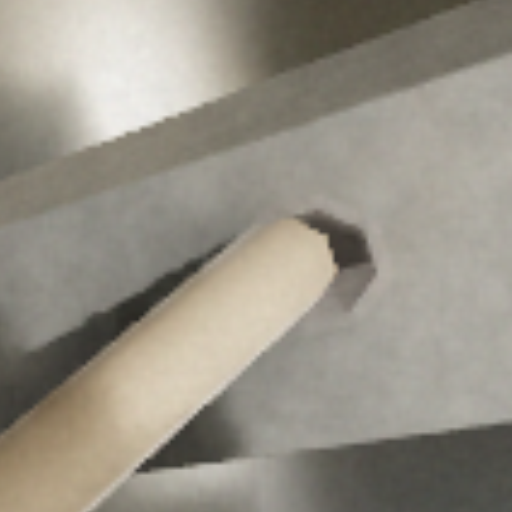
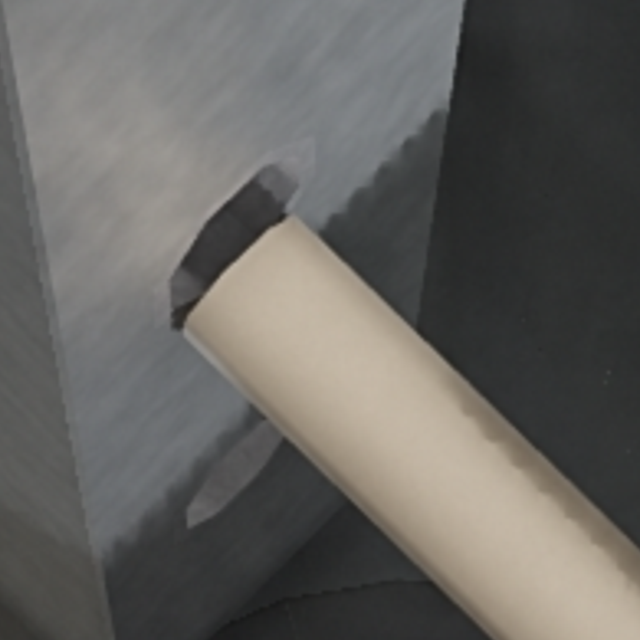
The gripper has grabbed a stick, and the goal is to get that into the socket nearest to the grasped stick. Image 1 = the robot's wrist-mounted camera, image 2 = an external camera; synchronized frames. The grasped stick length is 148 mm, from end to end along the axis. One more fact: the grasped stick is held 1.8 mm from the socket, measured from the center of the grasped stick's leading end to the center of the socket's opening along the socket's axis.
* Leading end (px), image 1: (283, 264)
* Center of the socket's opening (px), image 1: (307, 268)
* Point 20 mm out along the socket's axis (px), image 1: (245, 344)
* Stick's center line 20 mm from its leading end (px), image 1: (192, 344)
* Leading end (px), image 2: (237, 274)
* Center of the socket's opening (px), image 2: (235, 231)
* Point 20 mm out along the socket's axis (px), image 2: (457, 428)
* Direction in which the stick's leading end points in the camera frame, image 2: [-0.71, -0.70, 0.08]
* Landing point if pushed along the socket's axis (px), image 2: (218, 257)
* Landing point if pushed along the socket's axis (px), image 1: (289, 258)

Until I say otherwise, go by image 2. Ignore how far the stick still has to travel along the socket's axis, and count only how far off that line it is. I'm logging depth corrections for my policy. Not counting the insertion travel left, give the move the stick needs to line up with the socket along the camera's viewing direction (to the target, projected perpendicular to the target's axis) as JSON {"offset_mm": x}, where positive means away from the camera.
{"offset_mm": -1.0}

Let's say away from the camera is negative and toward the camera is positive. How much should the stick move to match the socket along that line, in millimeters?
+1.0 mm

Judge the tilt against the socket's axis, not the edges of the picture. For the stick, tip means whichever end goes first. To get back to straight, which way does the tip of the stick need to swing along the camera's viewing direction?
Away from the camera
